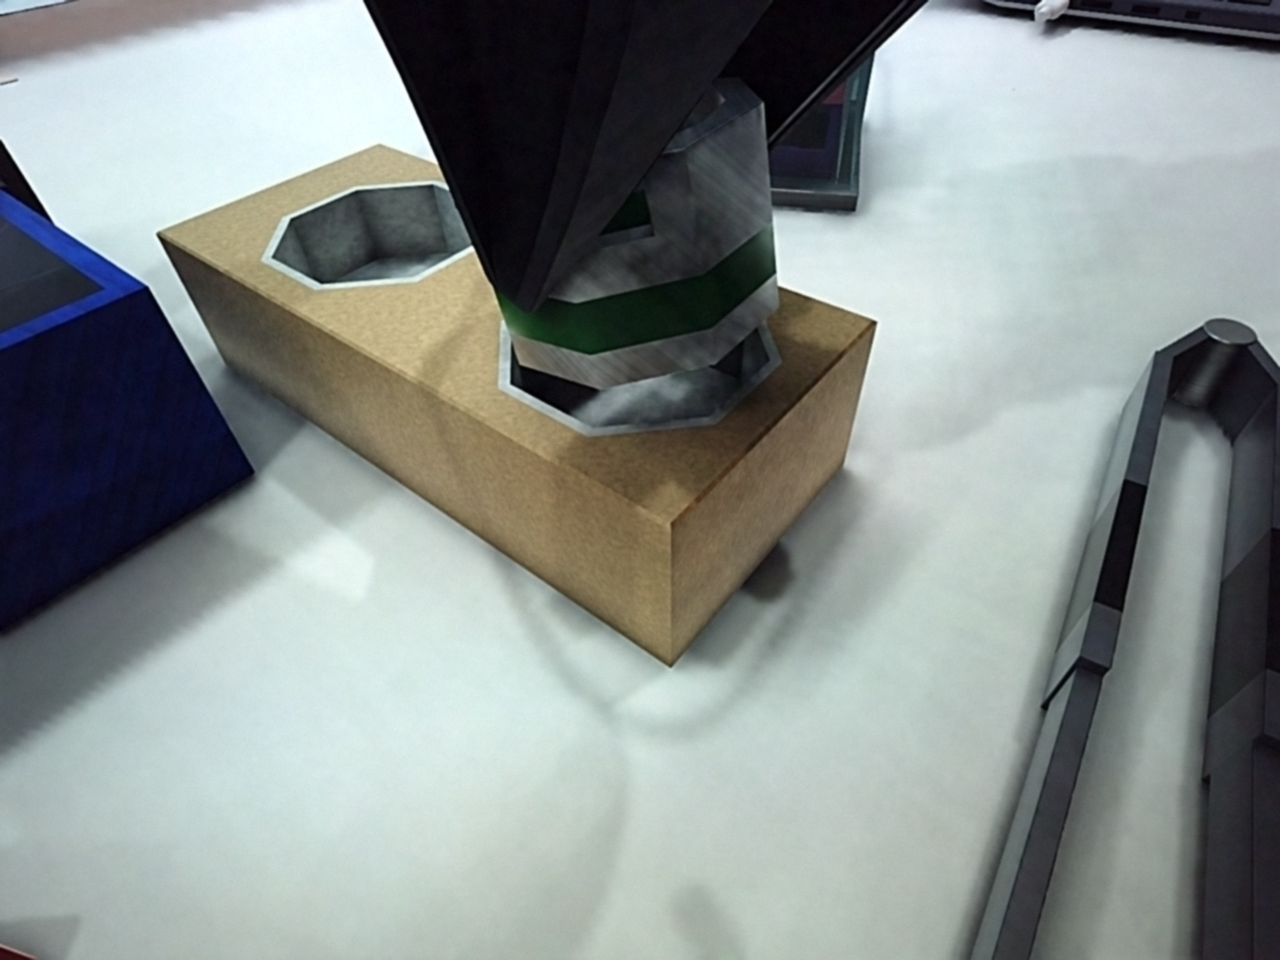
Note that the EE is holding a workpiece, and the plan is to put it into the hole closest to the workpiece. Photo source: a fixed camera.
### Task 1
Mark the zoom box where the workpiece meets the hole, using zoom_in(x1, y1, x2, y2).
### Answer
zoom_in(290, 50, 870, 630)
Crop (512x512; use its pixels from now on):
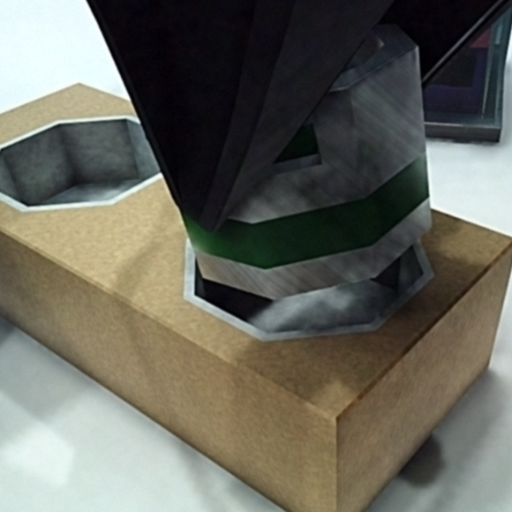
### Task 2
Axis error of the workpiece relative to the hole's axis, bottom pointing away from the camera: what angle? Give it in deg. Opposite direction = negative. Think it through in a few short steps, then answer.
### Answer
If it were straight, the workpiece would be seen about 57° from end-on
It's seen about 63° from end-on
Its tail end leans 63 - 57 = 6° away from the camera, so its bottom points toward the camera
Answer: -6
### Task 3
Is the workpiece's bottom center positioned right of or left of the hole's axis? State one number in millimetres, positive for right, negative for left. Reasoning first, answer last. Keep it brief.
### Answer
Bottom at [311, 232], hole at [305, 256]
Gap along the axis ≈ 7.1 mm
Pushed straight in, it lands at [312, 263]
Its miss has a component of 7.4 px right
Scale that way ≈ 5.09 px/mm
Offset = 7.4 / 5.09 = 1.5 mm
Answer: 1.5
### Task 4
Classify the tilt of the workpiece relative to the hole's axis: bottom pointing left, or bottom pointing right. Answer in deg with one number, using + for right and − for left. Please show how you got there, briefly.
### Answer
Bottom at [311, 232]
10 mm back along its center line: [301, 181]
If it were straight, that would be at [310, 183]
The difference has a component of 8.9 px left
At about 5.65 px/mm, that's 8.9 / 5.65 = 1.6 mm
Its tail end leans asin(1.6 / 10) = 9° that way, so its bottom points right
Answer: 9
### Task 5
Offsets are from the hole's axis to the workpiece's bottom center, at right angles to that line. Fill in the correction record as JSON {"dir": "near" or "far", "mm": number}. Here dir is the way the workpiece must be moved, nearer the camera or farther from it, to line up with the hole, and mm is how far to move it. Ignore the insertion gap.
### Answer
{"dir": "far", "mm": 2.2}
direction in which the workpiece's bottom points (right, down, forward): [0.19, 0.75, 0.64]
